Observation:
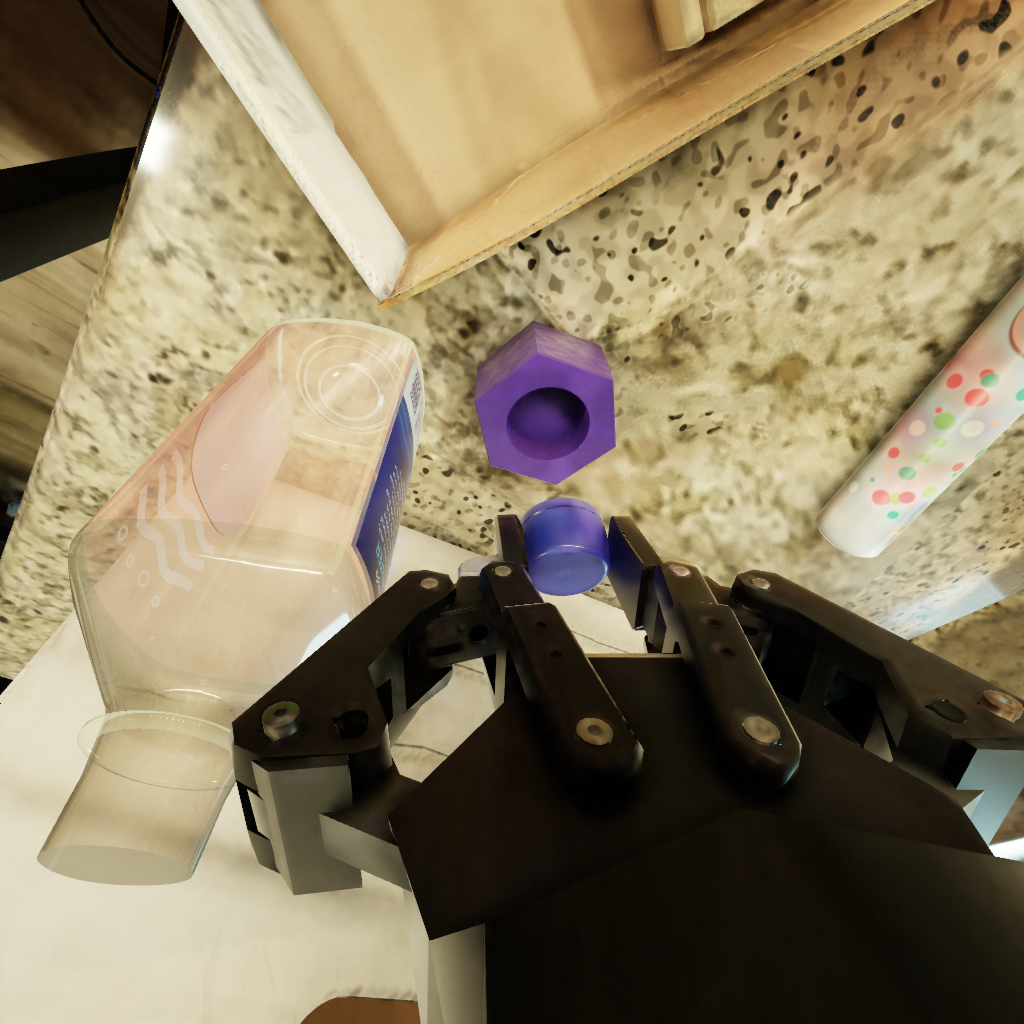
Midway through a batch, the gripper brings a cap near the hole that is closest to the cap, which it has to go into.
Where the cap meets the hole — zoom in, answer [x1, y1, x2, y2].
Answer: [390, 310, 730, 650]
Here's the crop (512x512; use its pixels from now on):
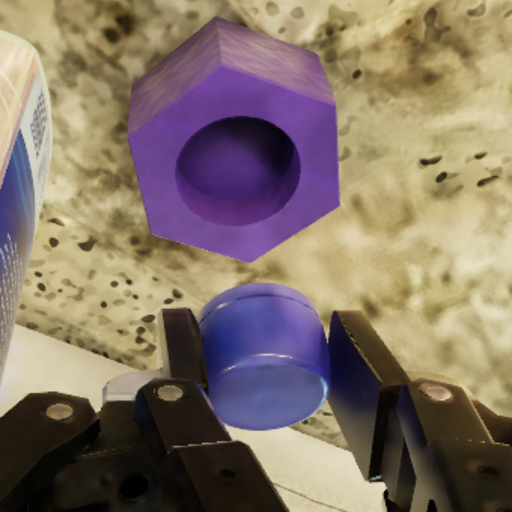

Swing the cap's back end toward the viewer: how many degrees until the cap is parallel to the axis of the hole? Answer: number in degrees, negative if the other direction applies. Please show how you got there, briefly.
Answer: Leading end at (256, 323)
20 mm back along its center line: (265, 392)
If it were straight, that would be at (264, 385)
The difference has a component of 7.5 px away from the viewer
At about 3.1 px/mm, that's 7.5 / 3.1 = 2.4 mm
Its back end leans asin(2.4 / 20) = 7° that way, so its leading end points toward the viewer
Answer: 7

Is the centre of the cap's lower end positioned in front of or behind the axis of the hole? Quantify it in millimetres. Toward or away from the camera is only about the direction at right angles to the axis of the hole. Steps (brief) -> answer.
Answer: Leading end at (256, 323), hole at (237, 174)
Gap along the axis ≈ 36.4 mm
Pushed straight in, it lands at (244, 235)
Its miss has a component of 61.5 px away from the viewer
Scale that way ≈ 3.14 px/mm
Offset = 61.5 / 3.14 = 19.6 mm
Answer: behind, 19.6 mm

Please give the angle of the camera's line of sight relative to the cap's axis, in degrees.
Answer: 49°

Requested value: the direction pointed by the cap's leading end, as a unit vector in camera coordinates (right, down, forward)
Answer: [-0.04, -0.74, 0.68]

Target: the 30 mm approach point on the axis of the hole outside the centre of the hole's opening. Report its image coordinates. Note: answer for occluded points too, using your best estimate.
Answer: (247, 242)

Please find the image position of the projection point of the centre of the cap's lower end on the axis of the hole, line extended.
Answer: (249, 259)
